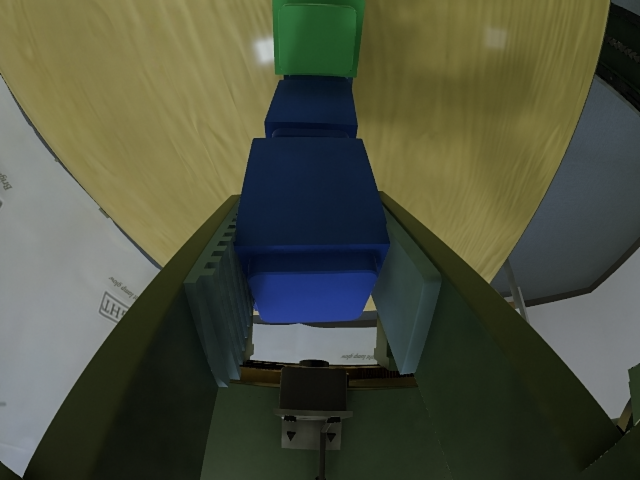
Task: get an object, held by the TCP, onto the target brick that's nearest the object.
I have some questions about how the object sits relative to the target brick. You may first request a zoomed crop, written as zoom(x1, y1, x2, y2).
zoom(130, 30, 400, 300)
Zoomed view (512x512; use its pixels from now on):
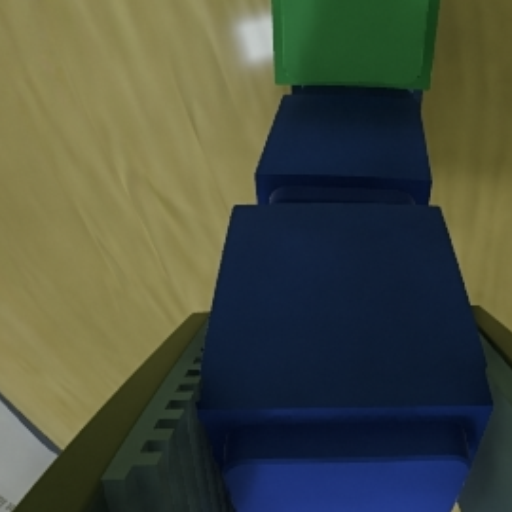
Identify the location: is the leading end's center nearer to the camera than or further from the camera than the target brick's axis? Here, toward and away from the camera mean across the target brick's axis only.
nearer
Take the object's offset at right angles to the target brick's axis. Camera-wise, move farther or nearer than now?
Farther
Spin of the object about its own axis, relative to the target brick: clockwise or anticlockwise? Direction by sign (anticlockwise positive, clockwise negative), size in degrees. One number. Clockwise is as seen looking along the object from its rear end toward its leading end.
-1
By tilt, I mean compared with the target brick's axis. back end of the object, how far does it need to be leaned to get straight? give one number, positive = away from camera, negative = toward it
+2°
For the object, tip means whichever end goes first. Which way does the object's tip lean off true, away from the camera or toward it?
Away
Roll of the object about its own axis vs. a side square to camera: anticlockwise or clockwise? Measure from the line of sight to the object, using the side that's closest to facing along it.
clockwise
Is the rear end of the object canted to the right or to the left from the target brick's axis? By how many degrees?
4° right
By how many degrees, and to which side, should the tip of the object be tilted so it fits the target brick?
4° to the right
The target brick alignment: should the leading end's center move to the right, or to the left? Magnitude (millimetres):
0.6 mm right
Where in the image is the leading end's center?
(335, 281)
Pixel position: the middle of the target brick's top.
(340, 259)
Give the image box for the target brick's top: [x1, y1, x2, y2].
[264, 199, 419, 312]
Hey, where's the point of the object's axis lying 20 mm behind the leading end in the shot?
(338, 370)
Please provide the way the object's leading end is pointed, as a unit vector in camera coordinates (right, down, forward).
[-0.06, -0.79, 0.60]
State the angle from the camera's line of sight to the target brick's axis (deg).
40
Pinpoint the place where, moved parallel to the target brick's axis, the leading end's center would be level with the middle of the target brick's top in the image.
(338, 243)
